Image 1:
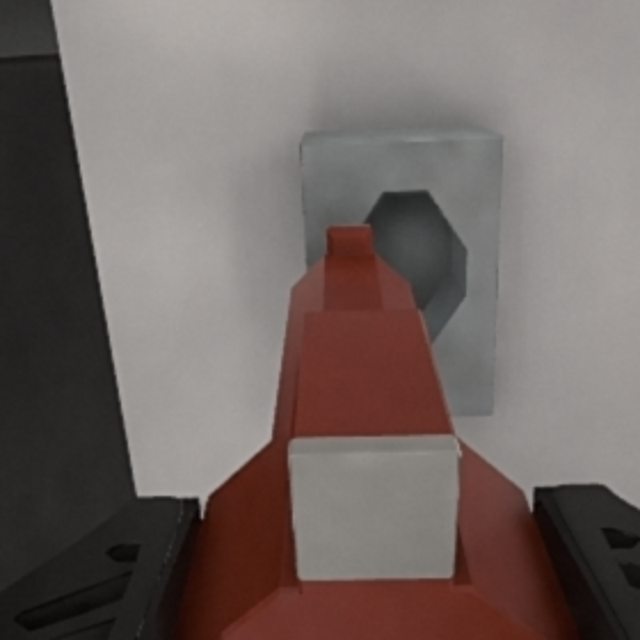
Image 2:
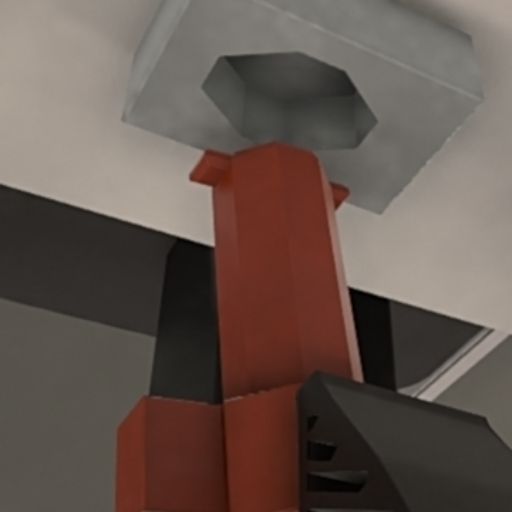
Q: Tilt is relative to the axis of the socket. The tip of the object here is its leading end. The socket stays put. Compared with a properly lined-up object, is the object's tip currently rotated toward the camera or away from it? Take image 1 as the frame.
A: The tip is rotated 7° toward the camera.
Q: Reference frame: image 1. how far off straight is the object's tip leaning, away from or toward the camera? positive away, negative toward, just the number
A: -7°
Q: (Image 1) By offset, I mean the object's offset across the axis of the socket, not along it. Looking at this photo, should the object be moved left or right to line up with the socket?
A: It should be moved right.
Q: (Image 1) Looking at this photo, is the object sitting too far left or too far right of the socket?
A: It's sitting too far left.
